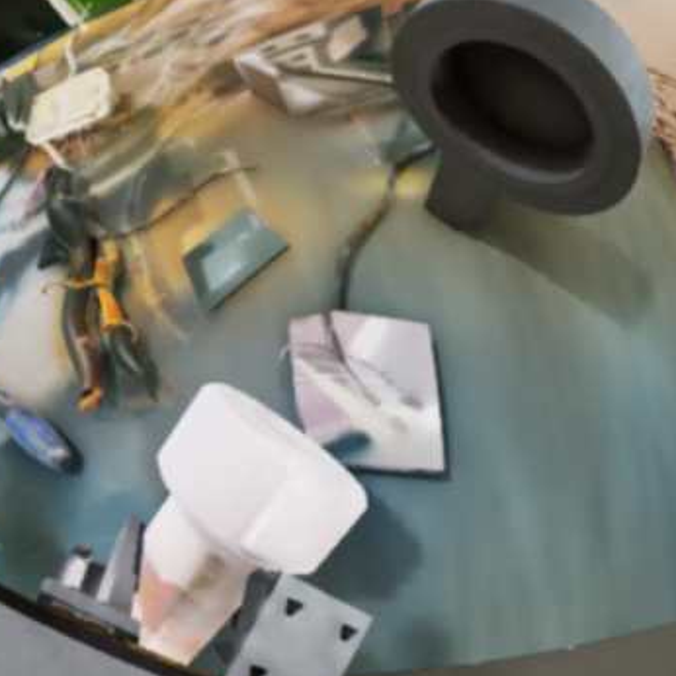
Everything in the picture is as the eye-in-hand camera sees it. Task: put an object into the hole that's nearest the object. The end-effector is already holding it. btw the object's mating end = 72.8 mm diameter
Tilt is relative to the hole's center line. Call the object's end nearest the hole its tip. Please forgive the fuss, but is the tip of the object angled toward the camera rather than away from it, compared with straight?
Yes
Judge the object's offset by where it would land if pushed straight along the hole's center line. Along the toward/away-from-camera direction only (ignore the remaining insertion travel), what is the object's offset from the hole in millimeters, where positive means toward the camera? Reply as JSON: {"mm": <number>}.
{"mm": -16.5}
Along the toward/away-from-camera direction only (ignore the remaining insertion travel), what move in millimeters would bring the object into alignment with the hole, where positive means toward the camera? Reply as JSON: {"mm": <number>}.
{"mm": 16.5}
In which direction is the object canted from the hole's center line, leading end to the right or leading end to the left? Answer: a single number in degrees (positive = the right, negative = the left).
0
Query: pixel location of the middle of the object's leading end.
(292, 436)
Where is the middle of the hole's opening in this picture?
(509, 116)
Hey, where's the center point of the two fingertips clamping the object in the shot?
(188, 560)
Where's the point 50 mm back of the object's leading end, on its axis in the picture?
(214, 540)
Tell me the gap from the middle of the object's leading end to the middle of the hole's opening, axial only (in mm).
163.3 mm
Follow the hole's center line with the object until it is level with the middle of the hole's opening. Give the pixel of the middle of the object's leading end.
(498, 137)
